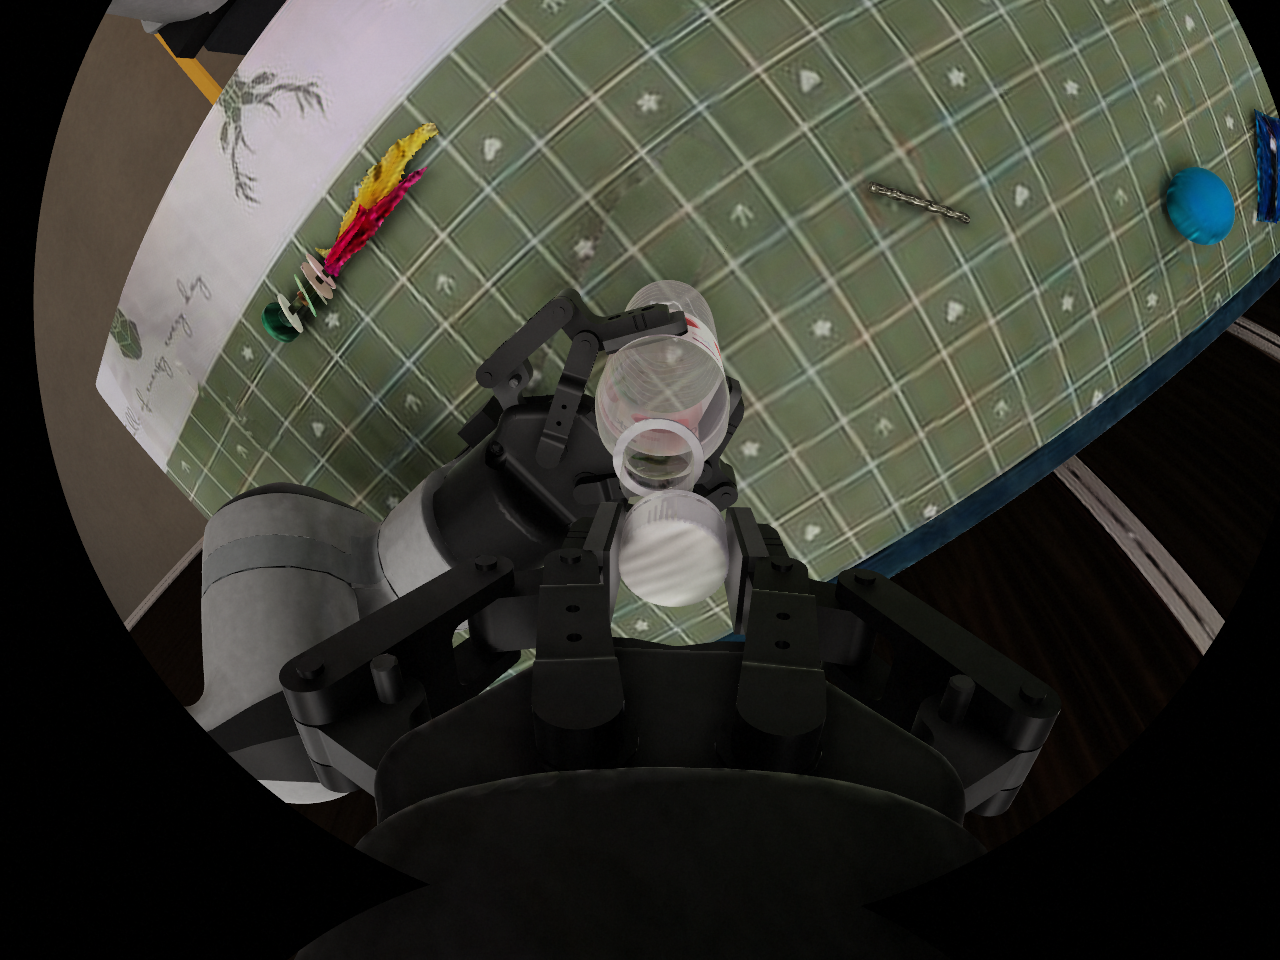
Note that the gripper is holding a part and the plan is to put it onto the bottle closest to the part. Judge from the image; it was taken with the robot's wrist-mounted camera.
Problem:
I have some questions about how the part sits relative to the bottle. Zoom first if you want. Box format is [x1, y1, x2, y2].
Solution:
[550, 350, 790, 590]
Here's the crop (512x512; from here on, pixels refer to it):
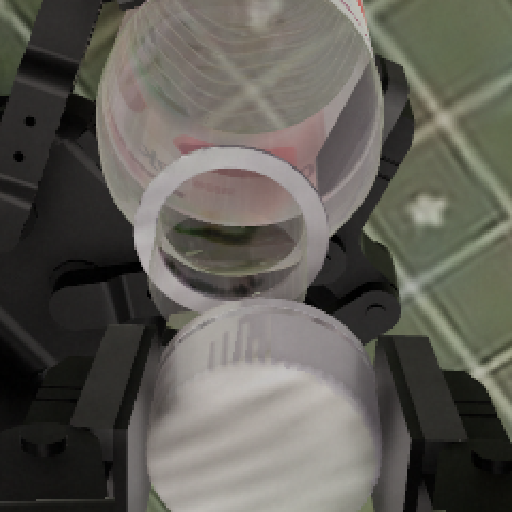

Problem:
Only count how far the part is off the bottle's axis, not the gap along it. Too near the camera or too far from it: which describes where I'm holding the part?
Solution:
Too far from it.

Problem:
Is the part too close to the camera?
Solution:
No.

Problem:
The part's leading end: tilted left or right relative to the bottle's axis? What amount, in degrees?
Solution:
0°

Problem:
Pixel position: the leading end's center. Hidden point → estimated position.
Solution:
(265, 393)

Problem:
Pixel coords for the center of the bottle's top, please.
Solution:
(231, 237)

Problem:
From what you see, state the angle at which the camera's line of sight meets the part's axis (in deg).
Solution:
35°

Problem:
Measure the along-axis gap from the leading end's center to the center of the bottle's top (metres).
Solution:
0.043 m

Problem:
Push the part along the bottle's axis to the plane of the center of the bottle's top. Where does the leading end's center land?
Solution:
(268, 246)

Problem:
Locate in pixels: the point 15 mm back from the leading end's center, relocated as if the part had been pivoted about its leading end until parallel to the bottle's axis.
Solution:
(264, 460)

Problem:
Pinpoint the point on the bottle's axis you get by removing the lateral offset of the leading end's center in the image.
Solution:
(220, 382)
